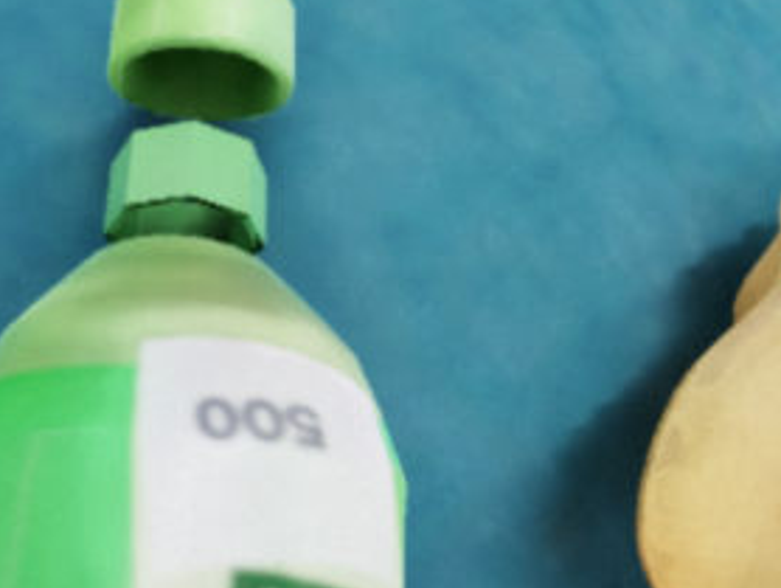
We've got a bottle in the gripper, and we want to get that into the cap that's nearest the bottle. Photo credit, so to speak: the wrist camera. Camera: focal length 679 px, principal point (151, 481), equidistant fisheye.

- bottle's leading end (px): (189, 168)
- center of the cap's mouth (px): (199, 86)
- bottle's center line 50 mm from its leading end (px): (168, 460)
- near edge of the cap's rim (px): (203, 45)
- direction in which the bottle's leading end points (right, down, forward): [0.08, -0.98, 0.16]
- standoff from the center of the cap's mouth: 13 mm
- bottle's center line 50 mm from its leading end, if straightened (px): (161, 464)
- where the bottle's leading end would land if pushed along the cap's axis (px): (195, 100)

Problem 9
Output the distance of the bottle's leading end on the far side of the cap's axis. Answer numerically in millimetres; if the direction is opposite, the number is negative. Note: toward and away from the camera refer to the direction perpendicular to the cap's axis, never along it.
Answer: 6

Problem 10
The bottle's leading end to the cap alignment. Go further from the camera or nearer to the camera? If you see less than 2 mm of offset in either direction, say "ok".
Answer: nearer

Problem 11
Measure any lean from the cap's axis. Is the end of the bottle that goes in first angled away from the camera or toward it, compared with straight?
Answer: away

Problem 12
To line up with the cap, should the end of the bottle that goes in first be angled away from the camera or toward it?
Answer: toward

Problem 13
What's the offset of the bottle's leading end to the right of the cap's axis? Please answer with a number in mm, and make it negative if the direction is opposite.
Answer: -1

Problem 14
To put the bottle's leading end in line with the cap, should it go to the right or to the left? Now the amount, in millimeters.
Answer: right, 1 mm
